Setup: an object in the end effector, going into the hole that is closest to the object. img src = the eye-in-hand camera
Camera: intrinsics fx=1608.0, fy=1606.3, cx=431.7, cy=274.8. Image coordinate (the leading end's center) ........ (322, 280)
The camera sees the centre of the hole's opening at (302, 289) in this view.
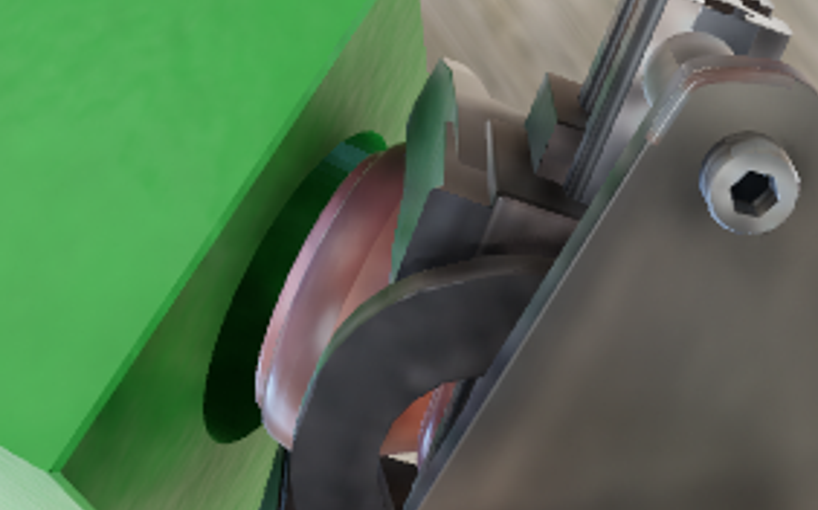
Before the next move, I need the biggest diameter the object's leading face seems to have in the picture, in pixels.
285

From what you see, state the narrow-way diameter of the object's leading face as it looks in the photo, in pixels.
63

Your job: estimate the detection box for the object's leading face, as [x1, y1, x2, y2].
[252, 150, 387, 408]

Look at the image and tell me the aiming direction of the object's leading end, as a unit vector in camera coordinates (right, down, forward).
[-0.89, -0.42, 0.16]

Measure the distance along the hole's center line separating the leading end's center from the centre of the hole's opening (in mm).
3.2

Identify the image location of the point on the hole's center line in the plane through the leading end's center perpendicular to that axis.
(327, 302)

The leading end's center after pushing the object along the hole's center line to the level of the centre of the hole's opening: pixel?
(297, 266)

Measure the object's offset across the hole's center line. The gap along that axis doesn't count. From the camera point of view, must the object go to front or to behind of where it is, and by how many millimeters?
To behind, 5.1 mm

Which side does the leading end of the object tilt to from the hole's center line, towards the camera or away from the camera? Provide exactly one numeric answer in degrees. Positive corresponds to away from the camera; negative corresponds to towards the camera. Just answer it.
-4

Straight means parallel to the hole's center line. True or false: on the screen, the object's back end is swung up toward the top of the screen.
True

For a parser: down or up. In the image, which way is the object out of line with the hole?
up
